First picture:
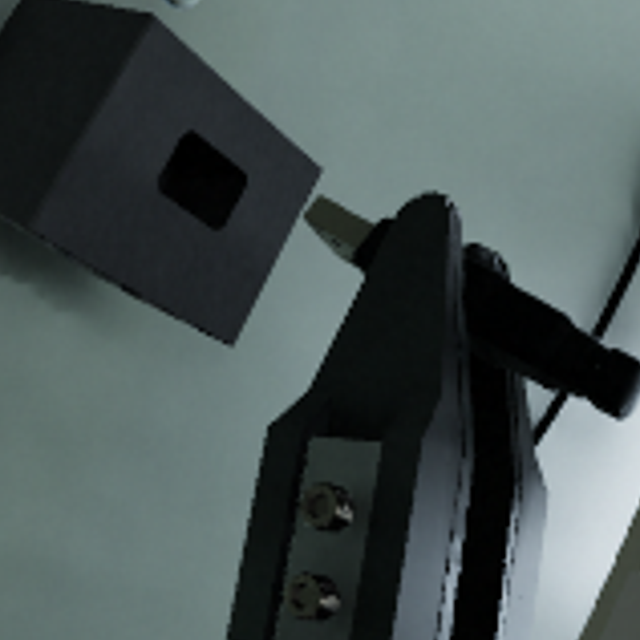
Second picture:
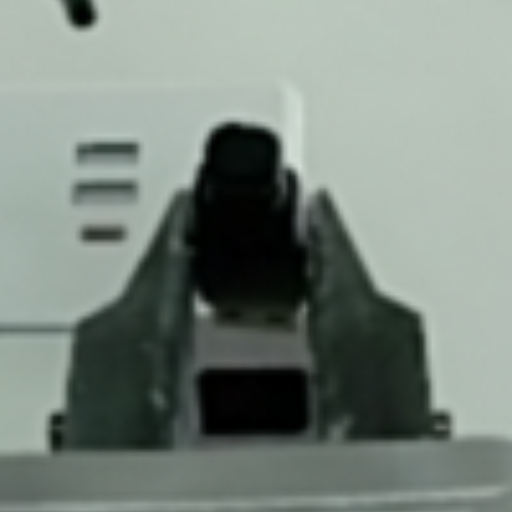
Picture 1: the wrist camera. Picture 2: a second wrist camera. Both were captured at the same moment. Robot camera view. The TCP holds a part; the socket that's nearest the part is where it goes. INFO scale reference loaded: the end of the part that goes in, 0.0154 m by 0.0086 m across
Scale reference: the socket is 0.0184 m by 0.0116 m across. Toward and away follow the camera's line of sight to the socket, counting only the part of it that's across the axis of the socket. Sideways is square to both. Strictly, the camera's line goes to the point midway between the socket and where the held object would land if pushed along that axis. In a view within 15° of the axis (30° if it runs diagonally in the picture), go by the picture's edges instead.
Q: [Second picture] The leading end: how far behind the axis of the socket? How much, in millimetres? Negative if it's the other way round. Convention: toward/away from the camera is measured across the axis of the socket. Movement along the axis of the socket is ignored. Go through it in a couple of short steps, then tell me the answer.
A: The second picture: leading end at (257, 315), socket at (251, 400)
The first picture: leading end at (328, 225), socket at (204, 182)
Let g be the gap along the axis, d the offset away from the second picture's camera, and s the offset to the right in the second picture
s ≈ 1.6 mm
In the second picture it looks 12.0 mm out along the axis: 0.45 g + 0.9 d - 0.01 s = 12.0
In the first picture it looks 19.5 mm out along the axis: 0.69 g + 0.13 d + 0.72 s = 19.5
Solving: g = 26.6 mm, d = 0.1 mm
Answer: 0.1

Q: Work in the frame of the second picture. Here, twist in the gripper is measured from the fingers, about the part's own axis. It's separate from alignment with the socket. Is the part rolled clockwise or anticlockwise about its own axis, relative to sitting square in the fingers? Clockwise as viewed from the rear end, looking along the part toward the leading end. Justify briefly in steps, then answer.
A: Across its leading end, its midline runs from (215, 311) to (299, 319)
Square in the fingers, that would run from (214, 316) to (299, 314)
So it's rolled about 8° clockwise
Answer: clockwise

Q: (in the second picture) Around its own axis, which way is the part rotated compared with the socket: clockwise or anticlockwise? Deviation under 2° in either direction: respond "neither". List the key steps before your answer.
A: Across its leading end, its midline runs from (215, 311) to (299, 319)
Matched to the socket, that would run from (214, 316) to (299, 314)
So it's rolled about 7° clockwise
Answer: clockwise

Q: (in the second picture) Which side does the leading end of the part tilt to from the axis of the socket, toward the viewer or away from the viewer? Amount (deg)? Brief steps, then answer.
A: If it were straight, the part would be seen about 30° from end-on
It's seen about 20° from end-on
Its rear end leans 30 - 20 = 10° toward the viewer, so its leading end points away from the viewer
Answer: 10° away

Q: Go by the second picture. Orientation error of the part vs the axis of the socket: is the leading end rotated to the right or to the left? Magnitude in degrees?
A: 1° right

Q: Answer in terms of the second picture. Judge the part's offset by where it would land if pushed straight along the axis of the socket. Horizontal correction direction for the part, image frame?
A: left

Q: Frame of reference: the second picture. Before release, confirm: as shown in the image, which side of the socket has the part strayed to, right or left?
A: Right
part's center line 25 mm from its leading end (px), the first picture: (452, 296)
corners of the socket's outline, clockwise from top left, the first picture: (187, 125), (251, 177), (220, 235), (153, 187)
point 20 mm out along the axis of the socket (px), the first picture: (289, 211)
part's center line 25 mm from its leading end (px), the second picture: (251, 248)
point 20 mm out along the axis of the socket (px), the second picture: (247, 340)
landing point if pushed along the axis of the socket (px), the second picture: (261, 399)
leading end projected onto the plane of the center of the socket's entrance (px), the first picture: (210, 185)

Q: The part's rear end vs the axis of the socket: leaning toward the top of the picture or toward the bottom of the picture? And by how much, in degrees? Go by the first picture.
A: 9° down

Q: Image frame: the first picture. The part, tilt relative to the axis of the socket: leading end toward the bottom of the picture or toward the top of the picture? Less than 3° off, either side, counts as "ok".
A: up
